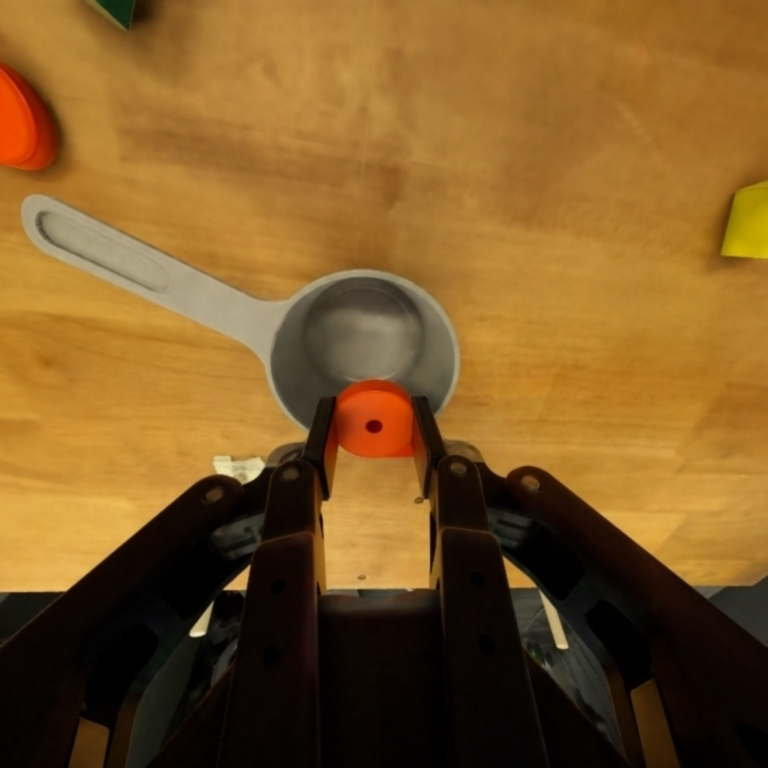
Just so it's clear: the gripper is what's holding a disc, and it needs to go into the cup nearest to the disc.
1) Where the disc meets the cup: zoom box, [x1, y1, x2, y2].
[170, 140, 570, 540]
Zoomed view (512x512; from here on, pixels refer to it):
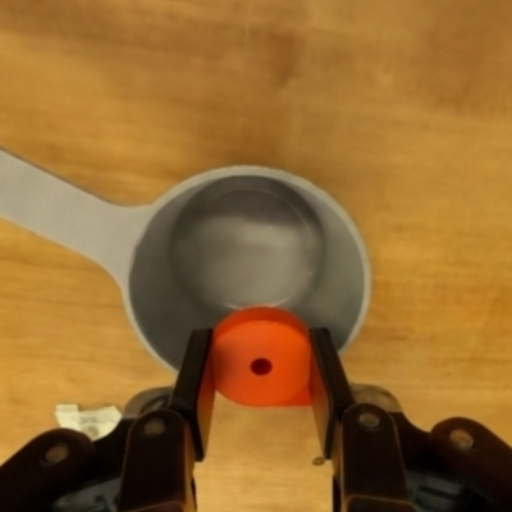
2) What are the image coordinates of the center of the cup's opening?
[249, 300]
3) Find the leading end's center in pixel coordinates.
[261, 350]
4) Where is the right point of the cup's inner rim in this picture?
[364, 295]
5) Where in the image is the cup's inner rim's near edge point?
[243, 175]
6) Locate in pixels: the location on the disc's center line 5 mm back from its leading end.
[262, 359]
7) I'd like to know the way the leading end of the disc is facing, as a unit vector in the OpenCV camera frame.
[-0.04, -0.51, 0.86]
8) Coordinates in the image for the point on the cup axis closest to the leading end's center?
[250, 307]
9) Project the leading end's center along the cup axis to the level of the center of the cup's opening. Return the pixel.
[261, 341]
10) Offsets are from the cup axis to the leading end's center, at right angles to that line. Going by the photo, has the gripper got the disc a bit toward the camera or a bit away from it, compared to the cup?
A bit away from the camera, 17 mm.
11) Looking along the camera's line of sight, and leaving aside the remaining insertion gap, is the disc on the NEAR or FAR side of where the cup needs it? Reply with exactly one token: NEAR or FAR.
FAR
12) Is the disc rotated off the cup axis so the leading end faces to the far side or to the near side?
near side
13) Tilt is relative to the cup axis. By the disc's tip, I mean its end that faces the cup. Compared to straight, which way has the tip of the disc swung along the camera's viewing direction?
Toward the camera
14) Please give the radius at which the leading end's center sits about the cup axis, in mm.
17 mm
